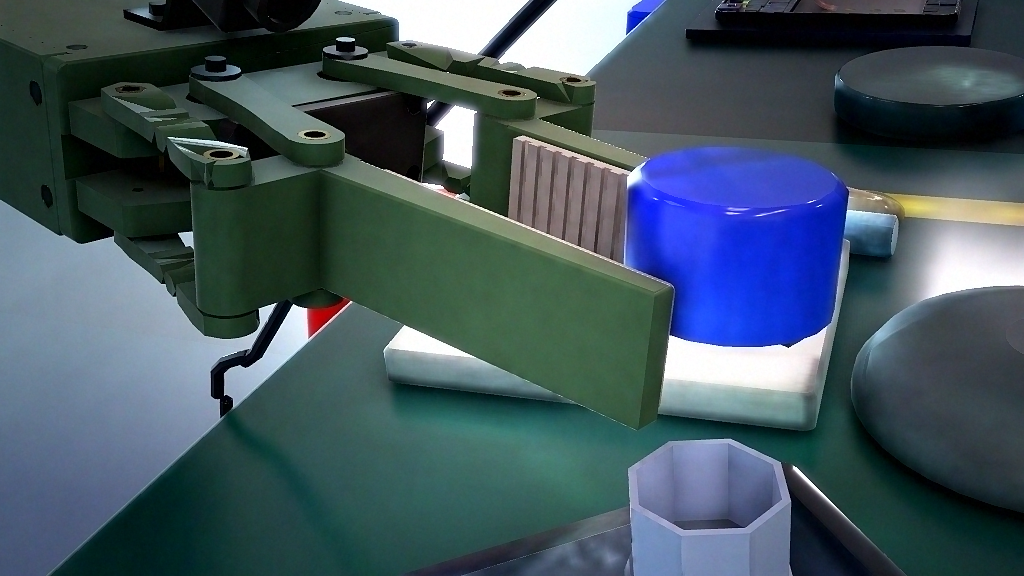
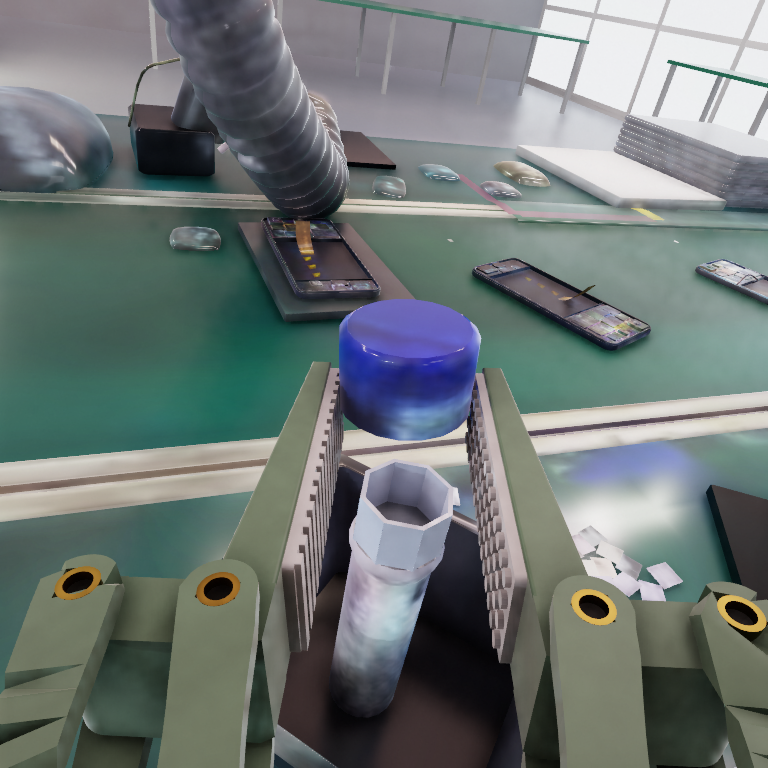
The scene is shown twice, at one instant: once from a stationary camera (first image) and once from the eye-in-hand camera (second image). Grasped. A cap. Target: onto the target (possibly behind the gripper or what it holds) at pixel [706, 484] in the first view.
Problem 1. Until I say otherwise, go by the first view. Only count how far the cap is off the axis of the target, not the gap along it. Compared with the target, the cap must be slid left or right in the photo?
Left

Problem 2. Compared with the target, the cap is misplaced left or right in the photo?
Right

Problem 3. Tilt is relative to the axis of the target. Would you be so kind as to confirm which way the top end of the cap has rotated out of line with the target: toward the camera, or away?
Away

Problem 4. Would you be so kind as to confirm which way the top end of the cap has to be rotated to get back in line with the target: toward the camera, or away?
Toward

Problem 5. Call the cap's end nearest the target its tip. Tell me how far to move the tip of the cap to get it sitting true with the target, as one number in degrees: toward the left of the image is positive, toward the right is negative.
-4°

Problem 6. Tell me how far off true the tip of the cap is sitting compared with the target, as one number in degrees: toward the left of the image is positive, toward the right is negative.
4°

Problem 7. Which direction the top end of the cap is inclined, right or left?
It is inclined to the right.

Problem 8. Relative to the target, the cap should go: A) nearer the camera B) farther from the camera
A

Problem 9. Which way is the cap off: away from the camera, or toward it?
away

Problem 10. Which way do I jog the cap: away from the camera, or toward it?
toward
